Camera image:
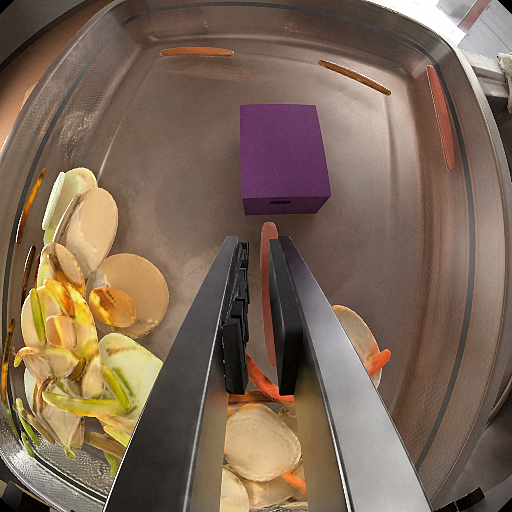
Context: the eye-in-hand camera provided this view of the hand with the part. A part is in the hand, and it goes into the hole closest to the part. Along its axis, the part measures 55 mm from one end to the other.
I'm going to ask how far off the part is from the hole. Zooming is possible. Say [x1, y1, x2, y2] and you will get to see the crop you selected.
[210, 180, 310, 280]
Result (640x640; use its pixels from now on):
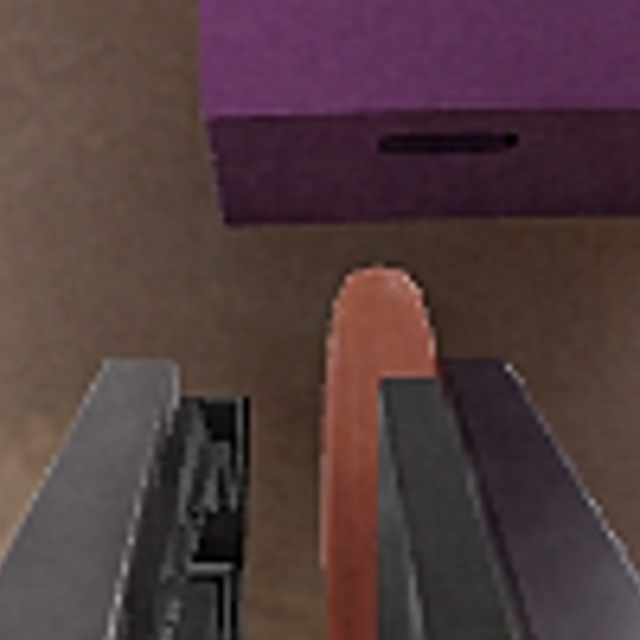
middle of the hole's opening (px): (446,143)
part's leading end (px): (376,267)
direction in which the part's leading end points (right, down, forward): [-0.05, -0.99, 0.09]
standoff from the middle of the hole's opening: 8 mm
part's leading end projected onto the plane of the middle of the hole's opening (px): (369,140)
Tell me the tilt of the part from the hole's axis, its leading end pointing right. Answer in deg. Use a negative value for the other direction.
0
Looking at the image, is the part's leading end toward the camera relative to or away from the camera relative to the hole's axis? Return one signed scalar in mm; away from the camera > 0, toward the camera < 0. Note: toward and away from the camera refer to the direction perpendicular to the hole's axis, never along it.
-1
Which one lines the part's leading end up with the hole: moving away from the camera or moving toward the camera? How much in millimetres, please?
away, 1 mm
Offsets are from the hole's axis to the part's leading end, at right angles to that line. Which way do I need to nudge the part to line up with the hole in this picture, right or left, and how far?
Right, 5 mm
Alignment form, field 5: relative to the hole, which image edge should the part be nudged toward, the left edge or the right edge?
Right edge
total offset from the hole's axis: 5 mm
